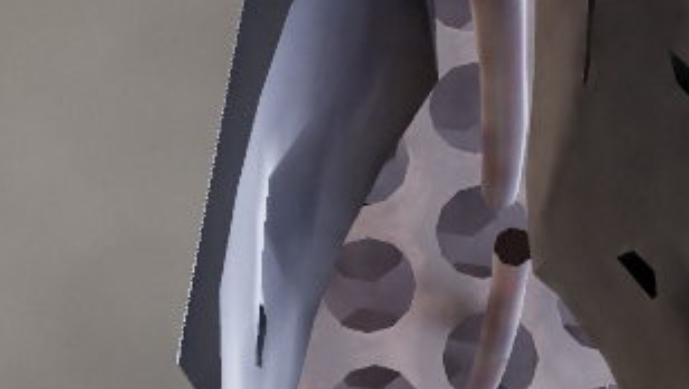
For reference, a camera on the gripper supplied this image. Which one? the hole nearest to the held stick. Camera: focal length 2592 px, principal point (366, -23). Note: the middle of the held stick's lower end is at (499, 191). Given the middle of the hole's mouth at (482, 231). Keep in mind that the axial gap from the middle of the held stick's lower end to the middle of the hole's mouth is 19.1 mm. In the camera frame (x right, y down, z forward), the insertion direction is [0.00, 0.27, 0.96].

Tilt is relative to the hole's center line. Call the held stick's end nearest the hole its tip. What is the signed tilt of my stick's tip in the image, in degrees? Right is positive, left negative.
4°

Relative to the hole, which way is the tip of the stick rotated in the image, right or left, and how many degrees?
Right, 4 degrees

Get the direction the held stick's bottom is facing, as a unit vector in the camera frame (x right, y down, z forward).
[0.07, 0.27, 0.96]

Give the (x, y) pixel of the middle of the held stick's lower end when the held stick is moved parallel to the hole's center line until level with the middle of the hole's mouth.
(489, 234)

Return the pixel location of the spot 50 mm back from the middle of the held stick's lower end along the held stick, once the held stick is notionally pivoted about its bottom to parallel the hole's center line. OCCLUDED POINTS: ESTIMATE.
(538, 30)
